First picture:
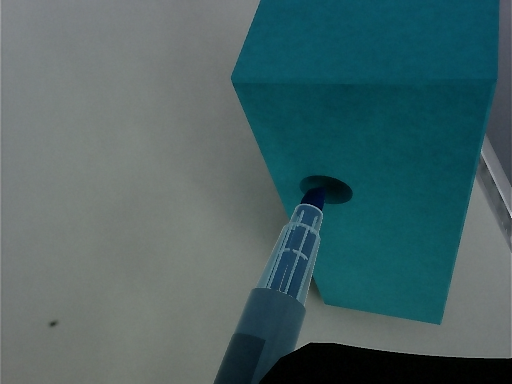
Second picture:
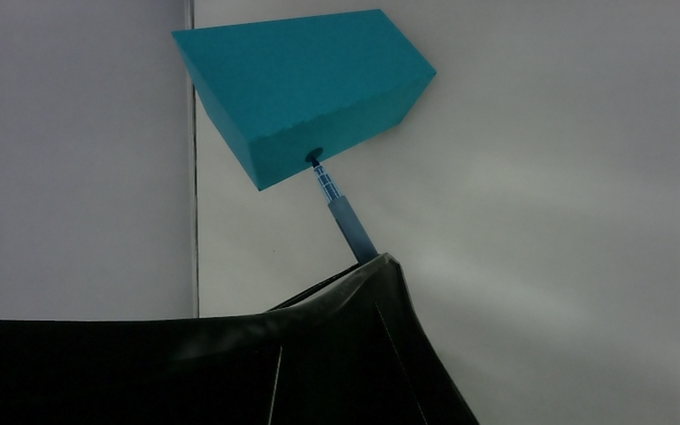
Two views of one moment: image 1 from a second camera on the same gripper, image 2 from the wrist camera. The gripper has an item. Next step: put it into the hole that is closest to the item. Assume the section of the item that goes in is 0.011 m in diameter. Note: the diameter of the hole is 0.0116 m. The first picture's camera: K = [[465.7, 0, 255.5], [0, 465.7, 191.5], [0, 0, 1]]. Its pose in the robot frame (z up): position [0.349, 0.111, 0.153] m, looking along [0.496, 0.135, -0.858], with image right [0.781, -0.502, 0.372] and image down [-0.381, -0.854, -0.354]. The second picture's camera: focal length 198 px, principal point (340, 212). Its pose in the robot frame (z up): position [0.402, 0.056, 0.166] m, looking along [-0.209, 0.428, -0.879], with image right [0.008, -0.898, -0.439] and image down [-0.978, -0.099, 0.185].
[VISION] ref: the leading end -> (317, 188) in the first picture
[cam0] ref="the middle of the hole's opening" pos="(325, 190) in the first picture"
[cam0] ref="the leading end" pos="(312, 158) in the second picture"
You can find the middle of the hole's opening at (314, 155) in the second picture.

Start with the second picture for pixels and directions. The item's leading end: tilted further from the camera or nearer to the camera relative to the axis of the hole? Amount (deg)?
0.6° nearer
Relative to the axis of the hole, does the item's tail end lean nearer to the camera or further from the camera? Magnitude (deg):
0.6° further
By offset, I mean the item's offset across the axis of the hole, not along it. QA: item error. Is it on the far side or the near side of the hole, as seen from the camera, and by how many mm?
Far side, 0.7 mm
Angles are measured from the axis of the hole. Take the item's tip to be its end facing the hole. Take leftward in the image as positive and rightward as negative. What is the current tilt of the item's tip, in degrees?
-6.8°
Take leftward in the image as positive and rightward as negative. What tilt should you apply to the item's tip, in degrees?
6.8°
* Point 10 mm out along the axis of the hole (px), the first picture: (316, 231)
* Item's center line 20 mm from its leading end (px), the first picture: (289, 269)
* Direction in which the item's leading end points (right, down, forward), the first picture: [0.34, -0.78, 0.52]
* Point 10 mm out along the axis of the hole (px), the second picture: (324, 169)
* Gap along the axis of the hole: 0.4 mm
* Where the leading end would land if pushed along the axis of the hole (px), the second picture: (311, 157)
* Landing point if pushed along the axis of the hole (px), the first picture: (318, 186)
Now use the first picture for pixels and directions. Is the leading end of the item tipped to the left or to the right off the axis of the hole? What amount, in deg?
5.0° right
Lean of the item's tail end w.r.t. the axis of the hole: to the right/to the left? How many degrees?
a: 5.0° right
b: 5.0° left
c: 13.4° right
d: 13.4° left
b
